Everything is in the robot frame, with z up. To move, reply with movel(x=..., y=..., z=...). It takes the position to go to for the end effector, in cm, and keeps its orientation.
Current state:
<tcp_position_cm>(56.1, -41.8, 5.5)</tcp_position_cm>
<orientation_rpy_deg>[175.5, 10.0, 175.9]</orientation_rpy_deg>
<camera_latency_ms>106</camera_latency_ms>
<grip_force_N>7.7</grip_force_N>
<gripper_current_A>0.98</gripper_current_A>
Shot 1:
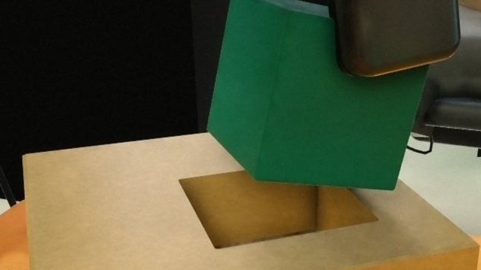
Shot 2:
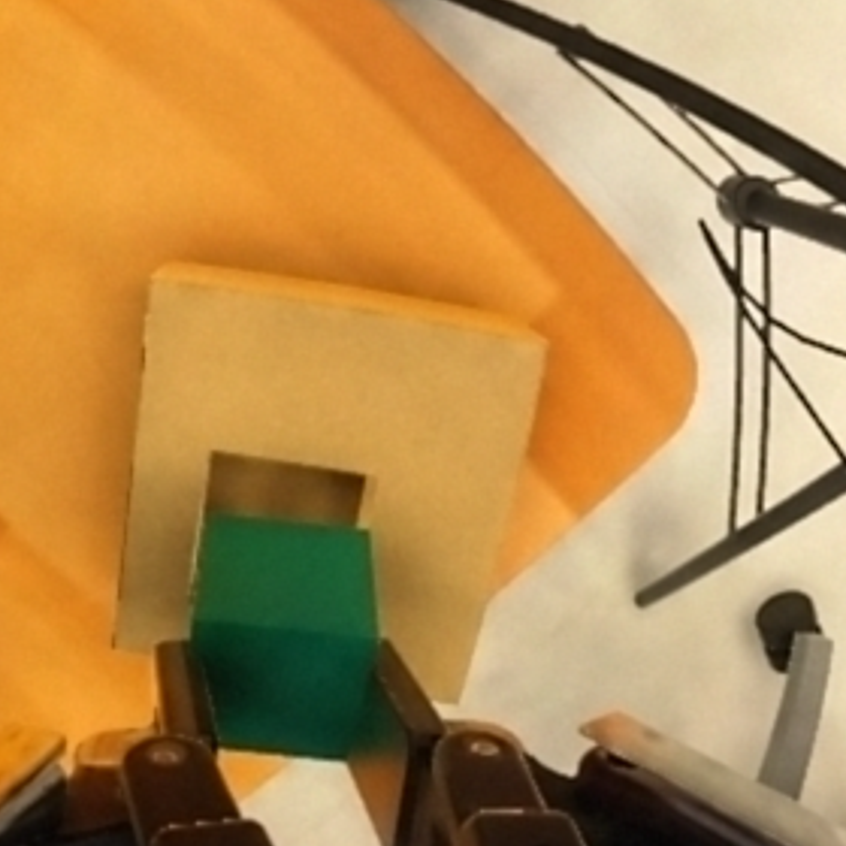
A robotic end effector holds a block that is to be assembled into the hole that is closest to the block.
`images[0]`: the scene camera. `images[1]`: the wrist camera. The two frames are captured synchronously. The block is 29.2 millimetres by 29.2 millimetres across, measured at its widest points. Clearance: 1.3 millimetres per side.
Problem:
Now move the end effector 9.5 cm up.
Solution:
movel(x=56.1, y=-41.8, z=15.0)

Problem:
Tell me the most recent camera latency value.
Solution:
106 ms
